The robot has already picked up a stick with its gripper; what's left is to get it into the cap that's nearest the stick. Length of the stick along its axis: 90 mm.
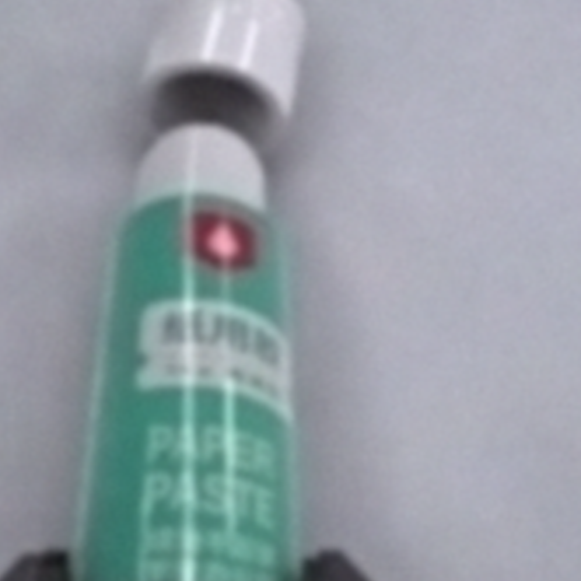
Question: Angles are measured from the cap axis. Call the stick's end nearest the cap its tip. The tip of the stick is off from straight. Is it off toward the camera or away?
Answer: away
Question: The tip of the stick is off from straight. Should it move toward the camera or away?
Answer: toward
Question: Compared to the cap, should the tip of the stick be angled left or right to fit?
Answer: Right.
